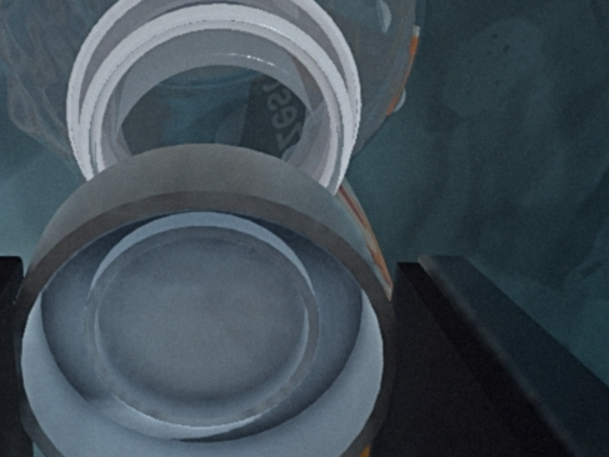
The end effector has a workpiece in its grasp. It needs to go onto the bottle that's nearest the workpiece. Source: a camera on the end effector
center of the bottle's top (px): (217,169)
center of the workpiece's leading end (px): (200,307)
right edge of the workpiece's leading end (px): (374,297)
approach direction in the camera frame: [0.00, -0.60, 0.80]
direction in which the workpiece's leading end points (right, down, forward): [0.01, -0.51, 0.86]
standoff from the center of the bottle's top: 25.2 mm
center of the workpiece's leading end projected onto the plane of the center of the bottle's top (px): (196,189)
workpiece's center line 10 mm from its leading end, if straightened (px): (203,371)

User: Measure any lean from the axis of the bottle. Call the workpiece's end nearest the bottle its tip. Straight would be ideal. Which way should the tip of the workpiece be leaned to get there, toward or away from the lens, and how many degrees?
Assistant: Toward the lens, 6°

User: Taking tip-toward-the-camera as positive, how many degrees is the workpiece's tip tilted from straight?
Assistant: -6 degrees

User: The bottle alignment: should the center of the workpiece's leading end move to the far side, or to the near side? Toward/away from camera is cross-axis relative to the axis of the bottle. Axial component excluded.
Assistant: near side

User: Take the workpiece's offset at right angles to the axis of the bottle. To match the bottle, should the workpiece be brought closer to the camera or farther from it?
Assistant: Closer

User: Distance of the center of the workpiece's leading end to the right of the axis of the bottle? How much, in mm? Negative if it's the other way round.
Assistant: -2.8

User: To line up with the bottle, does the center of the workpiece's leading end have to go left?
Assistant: no
